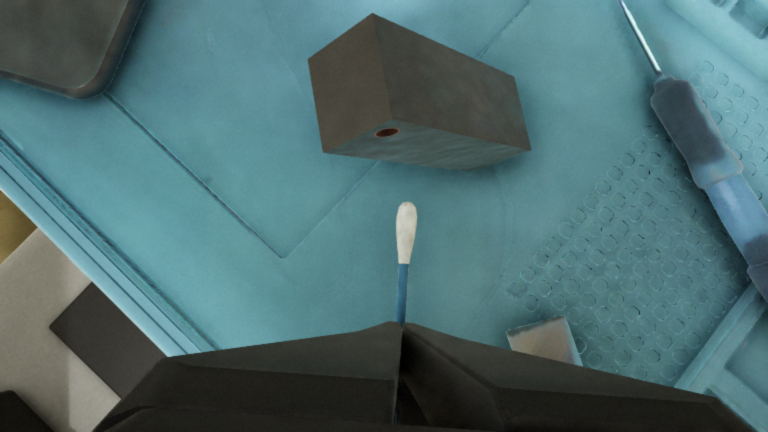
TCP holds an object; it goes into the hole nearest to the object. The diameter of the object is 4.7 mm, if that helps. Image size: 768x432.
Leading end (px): [407, 201]
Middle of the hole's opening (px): [387, 132]
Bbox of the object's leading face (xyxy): [399, 199, 416, 203]
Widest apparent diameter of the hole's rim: 23 px
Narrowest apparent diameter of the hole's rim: 7 px
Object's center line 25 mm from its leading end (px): [400, 310]
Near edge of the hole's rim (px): [386, 128]
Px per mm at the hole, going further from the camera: 1.3
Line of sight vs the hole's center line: 71.3 deg
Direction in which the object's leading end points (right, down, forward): [0.07, -0.98, 0.17]
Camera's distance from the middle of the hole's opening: 12.2 cm
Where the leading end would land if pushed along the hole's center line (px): [393, 128]
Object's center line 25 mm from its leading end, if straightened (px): [428, 309]
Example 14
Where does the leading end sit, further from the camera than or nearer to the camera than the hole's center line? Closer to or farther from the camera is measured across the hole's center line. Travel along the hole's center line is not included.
Nearer
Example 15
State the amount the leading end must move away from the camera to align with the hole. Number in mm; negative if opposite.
2
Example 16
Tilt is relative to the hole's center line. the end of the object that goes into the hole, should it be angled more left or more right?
left
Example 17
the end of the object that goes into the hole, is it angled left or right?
right
